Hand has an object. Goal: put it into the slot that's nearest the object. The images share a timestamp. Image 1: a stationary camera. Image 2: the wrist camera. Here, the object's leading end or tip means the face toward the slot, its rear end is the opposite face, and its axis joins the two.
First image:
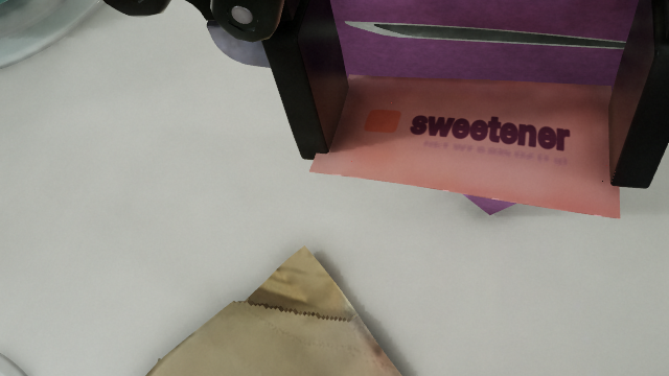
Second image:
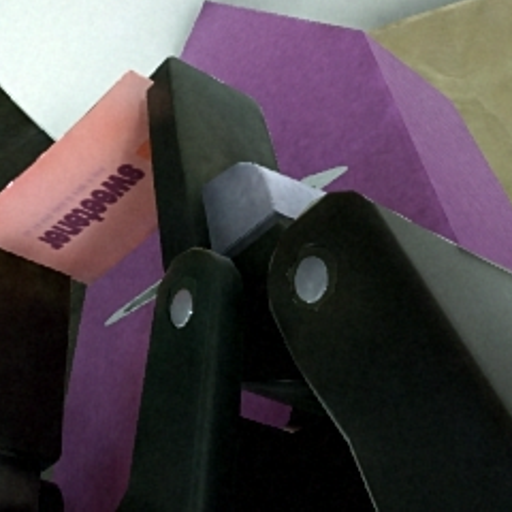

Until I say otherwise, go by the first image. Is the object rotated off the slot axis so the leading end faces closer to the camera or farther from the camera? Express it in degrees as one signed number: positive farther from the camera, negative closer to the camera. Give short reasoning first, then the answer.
Leading end at (473, 78)
30 mm back along its center line: (457, 180)
If it were straight, that would be at (452, 190)
The difference has a component of 9.5 px closer to the camera
At about 1.99 px/mm, that's 9.5 / 1.99 = 4.8 mm
Its rear end leans asin(4.8 / 30) = 9° that way, so its leading end points farther from the camera
=> 9
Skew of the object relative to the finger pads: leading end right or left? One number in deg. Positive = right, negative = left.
0
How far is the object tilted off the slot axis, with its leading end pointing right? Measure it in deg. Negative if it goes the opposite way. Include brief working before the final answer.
Leading end at (473, 78)
30 mm back along its center line: (457, 180)
If it were straight, that would be at (452, 190)
The difference has a component of 3.2 px right
At about 4.76 px/mm, that's 3.2 / 4.76 = 0.7 mm
Its rear end leans asin(0.7 / 30) = 1° that way, so its leading end points left
=> -1
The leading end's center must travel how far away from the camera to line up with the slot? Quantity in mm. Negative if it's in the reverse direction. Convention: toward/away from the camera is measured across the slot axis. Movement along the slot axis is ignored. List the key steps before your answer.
The first image: leading end at (473, 78), slot at (499, 35)
The second image: leading end at (168, 221), slot at (208, 256)
Let g be the gap along the axis, d the offset away from the first image's camera, and s the offset to the right in the first image
s ≈ -4.3 mm
In the first image it looks 10.3 mm out along the axis: 0.77 g + 0.64 d + 0.01 s = 10.3
In the second image it looks -1.3 mm across the axis (down is positive): -0.76 d + 0.65 s = -1.3
Solving: g = 15.1 mm, d = -2.0 mm
=> 2.0
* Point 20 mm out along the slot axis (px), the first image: (488, 102)
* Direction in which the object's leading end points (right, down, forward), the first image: [0.24, -0.82, 0.53]
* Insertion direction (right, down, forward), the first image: [0.24, -0.89, 0.38]
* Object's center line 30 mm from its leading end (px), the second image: (47, 169)
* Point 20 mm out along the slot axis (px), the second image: (138, 211)
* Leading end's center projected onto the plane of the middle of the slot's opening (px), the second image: (221, 256)
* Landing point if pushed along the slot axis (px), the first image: (482, 28)
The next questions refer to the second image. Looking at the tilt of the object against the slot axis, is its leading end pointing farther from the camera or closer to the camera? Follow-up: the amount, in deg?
Farther, 5°
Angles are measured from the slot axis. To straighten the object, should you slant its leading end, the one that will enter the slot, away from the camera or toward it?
toward
